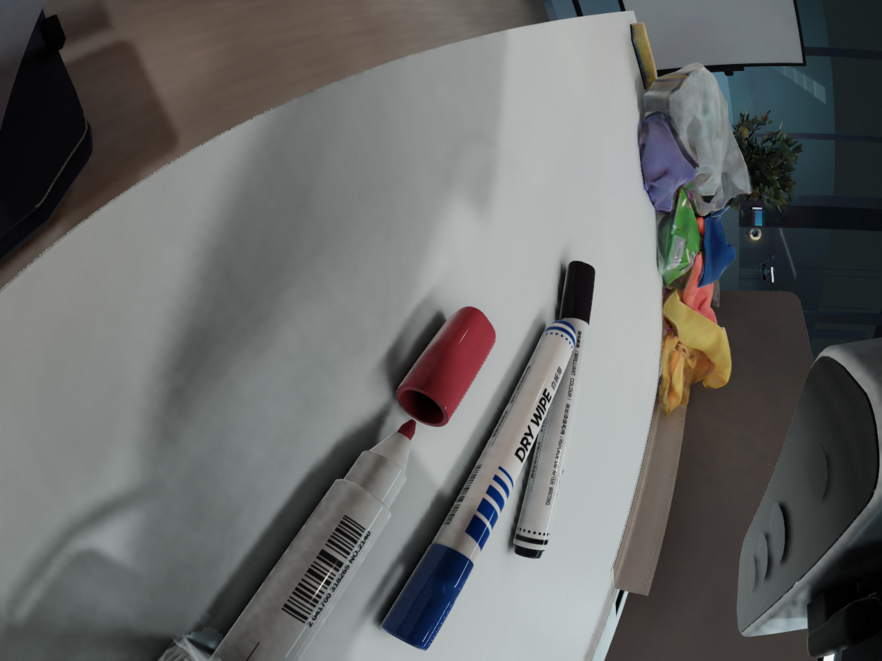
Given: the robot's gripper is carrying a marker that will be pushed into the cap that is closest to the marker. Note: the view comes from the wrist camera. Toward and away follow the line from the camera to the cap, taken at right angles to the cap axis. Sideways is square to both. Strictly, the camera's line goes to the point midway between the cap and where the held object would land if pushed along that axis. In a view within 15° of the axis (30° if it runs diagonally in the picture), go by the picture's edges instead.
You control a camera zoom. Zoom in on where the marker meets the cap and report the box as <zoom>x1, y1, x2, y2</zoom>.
<zoom>340, 370, 490, 520</zoom>
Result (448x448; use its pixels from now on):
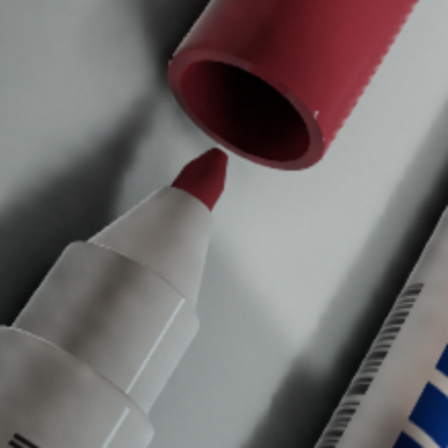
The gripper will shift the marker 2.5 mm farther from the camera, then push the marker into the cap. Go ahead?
No. That move goes the wrong way. Shift the marker 2.5 mm closer to the camera. Then slide it straight in.
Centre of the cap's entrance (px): (243, 112)
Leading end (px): (221, 151)
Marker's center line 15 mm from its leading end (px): (128, 294)
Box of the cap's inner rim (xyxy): [180, 59, 310, 161]
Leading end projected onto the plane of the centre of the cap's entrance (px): (238, 125)
